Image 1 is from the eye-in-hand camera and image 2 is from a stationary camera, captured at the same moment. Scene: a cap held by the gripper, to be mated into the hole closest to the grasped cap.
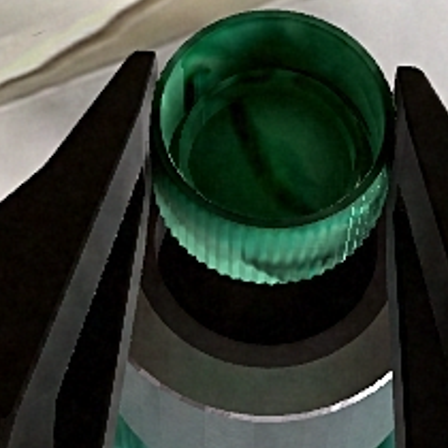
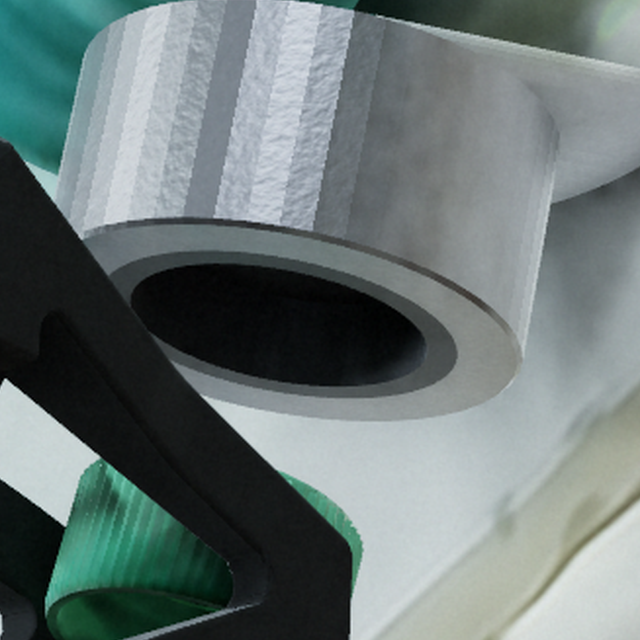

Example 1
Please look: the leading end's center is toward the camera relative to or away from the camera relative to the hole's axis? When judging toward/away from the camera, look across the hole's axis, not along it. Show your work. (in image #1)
Image #1: leading end at (269, 173), hole at (266, 236)
Image #2: leading end at (223, 509), hole at (278, 326)
Let g be the gap along the axis, d the offset away from image #1's camera, and s the offset to the right in image #1
s ≈ -0.1 mm
In image #1 it looks 8.2 mm out along the axis: 0.47 g + 0.88 d = 8.2
In image #2 it looks 20.5 mm out along the axis: 0.93 g + 0.24 d + 0.28 s = 20.5
Solving: g = 22.8 mm, d = -2.9 mm
Answer: Toward
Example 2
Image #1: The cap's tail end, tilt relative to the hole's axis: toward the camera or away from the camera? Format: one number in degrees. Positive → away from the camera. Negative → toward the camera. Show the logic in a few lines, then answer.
Leading end at (269, 173)
10 mm back along its center line: (271, 138)
If it were straight, that would be at (272, 132)
The difference has a component of 5.8 px toward the camera
At about 6.69 px/mm, that's 5.8 / 6.69 = 0.9 mm
Its tail end leans asin(0.9 / 10) = 5° that way, so its leading end points away from the camera
Answer: -5
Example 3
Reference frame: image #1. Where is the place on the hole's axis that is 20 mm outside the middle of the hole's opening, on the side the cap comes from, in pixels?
(271, 165)
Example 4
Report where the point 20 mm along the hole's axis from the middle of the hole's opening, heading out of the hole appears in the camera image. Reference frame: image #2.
(246, 494)
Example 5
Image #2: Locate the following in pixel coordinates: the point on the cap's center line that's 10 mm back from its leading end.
(201, 592)
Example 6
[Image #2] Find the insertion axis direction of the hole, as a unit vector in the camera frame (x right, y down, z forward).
[0.17, -0.91, 0.37]
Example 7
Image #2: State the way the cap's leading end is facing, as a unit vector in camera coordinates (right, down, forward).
[0.22, -0.88, 0.43]
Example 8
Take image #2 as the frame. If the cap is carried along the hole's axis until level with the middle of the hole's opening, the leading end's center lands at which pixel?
(261, 316)
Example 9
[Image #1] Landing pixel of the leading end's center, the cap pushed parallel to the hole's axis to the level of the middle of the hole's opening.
(264, 254)
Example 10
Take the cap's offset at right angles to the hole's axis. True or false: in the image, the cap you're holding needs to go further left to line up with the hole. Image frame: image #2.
False
